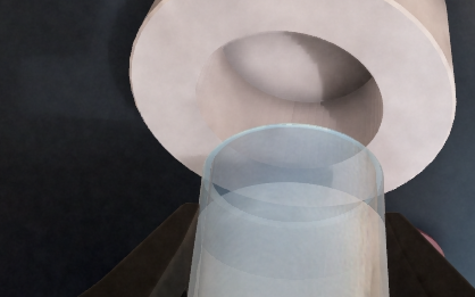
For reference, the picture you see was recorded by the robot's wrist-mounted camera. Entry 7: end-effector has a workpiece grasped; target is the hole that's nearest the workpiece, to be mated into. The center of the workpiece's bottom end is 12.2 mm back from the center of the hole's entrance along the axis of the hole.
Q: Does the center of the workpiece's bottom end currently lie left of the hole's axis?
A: no

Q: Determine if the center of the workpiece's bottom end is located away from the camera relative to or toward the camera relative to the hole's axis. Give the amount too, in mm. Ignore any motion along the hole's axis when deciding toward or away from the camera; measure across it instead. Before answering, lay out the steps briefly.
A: Leading end at (293, 178), hole at (288, 105)
Gap along the axis ≈ 12.2 mm
Pushed straight in, it lands at (300, 133)
Its miss has a component of 24.3 px away from the camera
Scale that way ≈ 3.36 px/mm
Offset = 24.3 / 3.36 = 7.2 mm
Final answer: away, 7.2 mm

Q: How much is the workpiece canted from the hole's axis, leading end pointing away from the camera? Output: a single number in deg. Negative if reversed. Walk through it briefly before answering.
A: If it were straight, the workpiece would be seen about 52° from end-on
It's seen about 57° from end-on
Its back end leans 57 - 52 = 5° away from the camera, so its leading end points toward the camera
Final answer: -5

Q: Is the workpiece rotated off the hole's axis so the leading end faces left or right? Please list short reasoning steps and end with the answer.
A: Leading end at (293, 178)
20 mm back along its center line: (289, 279)
If it were straight, that would be at (277, 272)
The difference has a component of 13.1 px right
At about 5.85 px/mm, that's 13.1 / 5.85 = 2.2 mm
Its back end leans asin(2.2 / 20) = 6° that way, so its leading end points left
Final answer: left

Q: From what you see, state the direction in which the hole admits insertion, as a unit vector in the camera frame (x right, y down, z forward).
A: [0.13, -0.60, 0.79]

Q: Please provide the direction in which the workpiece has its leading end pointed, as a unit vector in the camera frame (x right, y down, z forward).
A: [0.02, -0.67, 0.74]

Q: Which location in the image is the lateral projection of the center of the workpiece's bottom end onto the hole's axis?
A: (279, 151)
